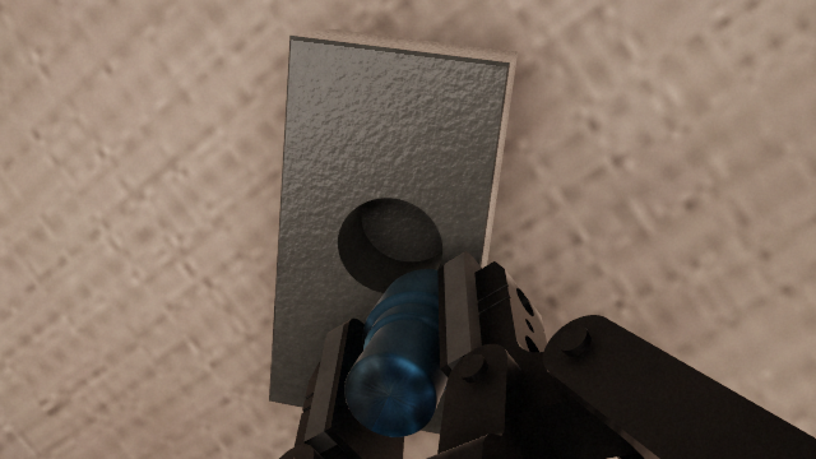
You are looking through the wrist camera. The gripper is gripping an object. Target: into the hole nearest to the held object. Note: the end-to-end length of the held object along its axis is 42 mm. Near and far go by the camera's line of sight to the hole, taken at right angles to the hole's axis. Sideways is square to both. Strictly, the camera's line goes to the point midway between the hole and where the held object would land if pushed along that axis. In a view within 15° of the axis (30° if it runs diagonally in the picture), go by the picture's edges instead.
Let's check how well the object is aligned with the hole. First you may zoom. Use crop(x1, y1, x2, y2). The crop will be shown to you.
crop(320, 70, 700, 450)
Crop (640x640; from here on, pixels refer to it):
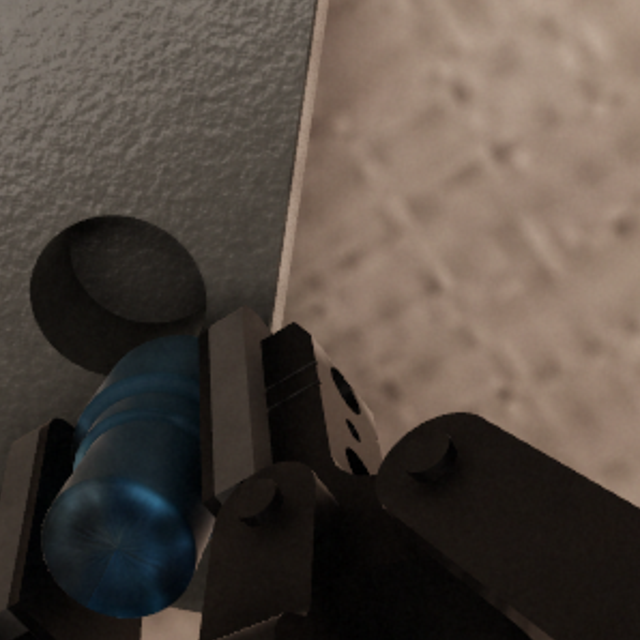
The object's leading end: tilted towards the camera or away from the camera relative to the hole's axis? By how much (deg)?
away, 1 degree
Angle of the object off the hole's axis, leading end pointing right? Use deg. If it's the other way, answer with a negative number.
1
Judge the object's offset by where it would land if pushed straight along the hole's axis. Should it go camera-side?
Yes.
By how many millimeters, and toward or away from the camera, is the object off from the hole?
5.9 mm away from the camera.
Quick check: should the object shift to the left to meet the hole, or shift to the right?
It should shift to the left.
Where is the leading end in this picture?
(189, 413)
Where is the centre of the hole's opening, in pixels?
(117, 297)
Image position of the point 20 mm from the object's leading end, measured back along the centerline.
(162, 471)
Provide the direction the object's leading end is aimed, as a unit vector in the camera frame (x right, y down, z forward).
[0.19, -0.26, 0.95]
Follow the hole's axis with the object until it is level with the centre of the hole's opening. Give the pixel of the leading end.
(200, 383)
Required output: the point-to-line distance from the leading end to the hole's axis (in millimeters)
17.8 mm
